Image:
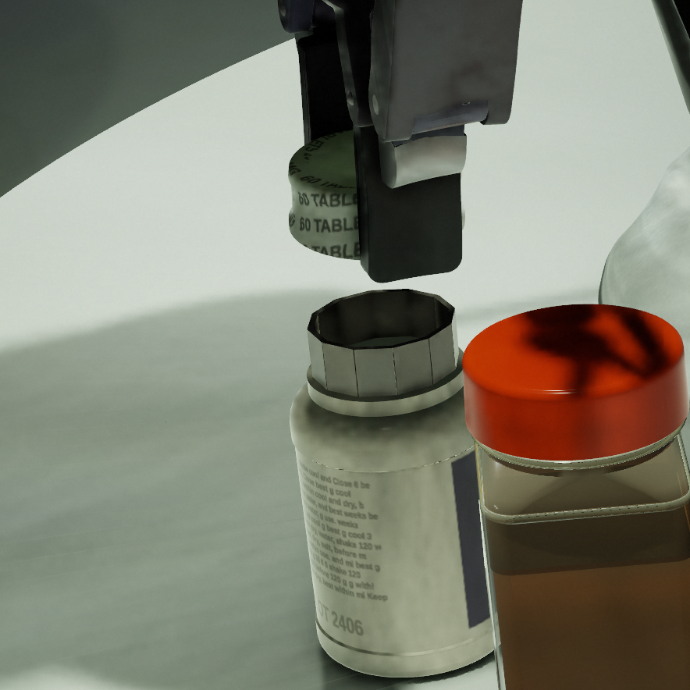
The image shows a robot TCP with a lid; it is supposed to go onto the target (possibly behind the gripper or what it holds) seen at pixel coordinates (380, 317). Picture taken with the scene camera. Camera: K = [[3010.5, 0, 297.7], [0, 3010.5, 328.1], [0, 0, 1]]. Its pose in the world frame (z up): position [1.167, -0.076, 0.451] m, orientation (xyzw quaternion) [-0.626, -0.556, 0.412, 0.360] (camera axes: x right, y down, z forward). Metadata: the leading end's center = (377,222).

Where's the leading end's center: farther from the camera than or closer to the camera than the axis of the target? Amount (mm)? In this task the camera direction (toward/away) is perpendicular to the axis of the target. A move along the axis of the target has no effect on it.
2 mm farther
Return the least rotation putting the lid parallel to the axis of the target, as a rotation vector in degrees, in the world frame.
[4, -3, 0]
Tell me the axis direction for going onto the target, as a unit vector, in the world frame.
[0.00, 0.00, -1.00]
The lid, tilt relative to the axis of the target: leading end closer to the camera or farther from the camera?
Farther
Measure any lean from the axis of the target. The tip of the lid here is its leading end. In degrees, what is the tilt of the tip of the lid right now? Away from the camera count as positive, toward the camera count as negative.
+3°
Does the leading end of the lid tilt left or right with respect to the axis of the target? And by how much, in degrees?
4° left
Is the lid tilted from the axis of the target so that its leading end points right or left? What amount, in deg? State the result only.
4° left
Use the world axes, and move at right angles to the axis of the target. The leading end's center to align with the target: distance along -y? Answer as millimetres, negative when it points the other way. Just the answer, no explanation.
2
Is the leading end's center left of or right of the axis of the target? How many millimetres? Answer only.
2 mm right
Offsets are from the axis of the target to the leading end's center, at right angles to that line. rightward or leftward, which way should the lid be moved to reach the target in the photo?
leftward
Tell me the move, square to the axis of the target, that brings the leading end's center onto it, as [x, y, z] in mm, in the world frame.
[1.7, -1.6, 0.0]
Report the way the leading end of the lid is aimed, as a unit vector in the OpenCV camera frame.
[0.04, 0.89, 0.46]
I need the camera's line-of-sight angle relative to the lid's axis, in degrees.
65
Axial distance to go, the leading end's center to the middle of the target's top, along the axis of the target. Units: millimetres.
22 mm
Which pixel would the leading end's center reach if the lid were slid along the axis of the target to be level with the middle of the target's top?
(387,313)
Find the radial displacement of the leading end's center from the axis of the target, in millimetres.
2
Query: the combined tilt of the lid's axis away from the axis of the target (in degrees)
6
